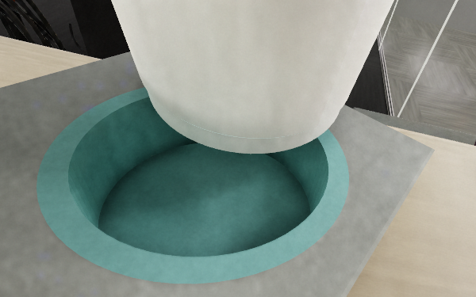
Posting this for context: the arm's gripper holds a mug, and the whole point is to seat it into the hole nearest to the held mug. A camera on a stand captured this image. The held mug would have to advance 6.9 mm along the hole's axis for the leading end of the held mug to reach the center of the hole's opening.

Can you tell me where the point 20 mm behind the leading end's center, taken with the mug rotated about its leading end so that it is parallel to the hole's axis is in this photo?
(254,18)
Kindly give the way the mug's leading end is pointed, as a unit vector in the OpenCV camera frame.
[-0.15, 0.54, 0.83]
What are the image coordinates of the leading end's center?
(249,81)
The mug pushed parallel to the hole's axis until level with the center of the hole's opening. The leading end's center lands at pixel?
(248,99)
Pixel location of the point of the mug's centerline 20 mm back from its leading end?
(253,23)
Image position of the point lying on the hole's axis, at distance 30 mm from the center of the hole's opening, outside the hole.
(207,45)
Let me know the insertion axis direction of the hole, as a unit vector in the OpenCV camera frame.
[-0.16, 0.67, 0.73]
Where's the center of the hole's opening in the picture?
(211,151)
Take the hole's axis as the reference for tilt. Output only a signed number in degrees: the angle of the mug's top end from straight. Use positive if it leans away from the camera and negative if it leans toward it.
-10
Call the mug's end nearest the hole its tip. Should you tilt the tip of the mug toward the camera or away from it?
toward
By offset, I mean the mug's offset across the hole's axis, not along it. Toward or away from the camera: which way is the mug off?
Away from the camera
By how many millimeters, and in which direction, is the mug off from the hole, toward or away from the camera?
29.2 mm away from the camera
